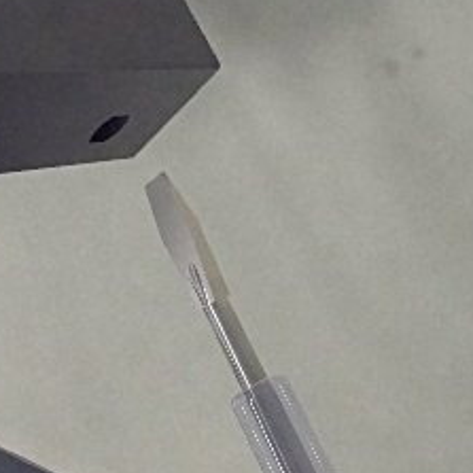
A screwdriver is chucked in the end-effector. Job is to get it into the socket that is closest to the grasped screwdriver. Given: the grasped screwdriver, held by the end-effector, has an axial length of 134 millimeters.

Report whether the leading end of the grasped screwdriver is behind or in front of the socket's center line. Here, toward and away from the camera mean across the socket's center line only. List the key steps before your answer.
Leading end at x=154, y=179, socket at x=109, y=129
Gap along the axis ≈ 6.5 mm
Pushed straight in, it lands at x=128, y=126
Its miss has a component of 6.3 px away from the viewer
Scale that way ≈ 3.76 px/mm
Offset = 6.3 / 3.76 = 1.7 mm
Answer: behind

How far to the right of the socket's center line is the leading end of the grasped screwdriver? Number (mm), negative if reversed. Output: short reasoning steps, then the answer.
Leading end at x=154, y=179, socket at x=109, y=129
Gap along the axis ≈ 6.5 mm
Pushed straight in, it lands at x=128, y=126
Its miss has a component of 18.3 px to the right
Scale that way ≈ 9.62 px/mm
Offset = 18.3 / 9.62 = 1.9 mm
Answer: 1.9

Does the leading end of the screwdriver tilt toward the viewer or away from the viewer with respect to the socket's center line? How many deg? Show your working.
If it were straight, the screwdriver would be seen about 71° from end-on
It's seen about 76° from end-on
Its back end leans 76 - 71 = 5° away from the viewer, so its leading end points toward the viewer
Answer: toward, 5°
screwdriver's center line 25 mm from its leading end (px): x=266, y=407
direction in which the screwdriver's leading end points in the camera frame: [-0.44, -0.86, 0.26]
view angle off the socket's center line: 67°
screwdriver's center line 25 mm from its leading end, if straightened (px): x=268, y=407
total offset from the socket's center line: 2.5 mm
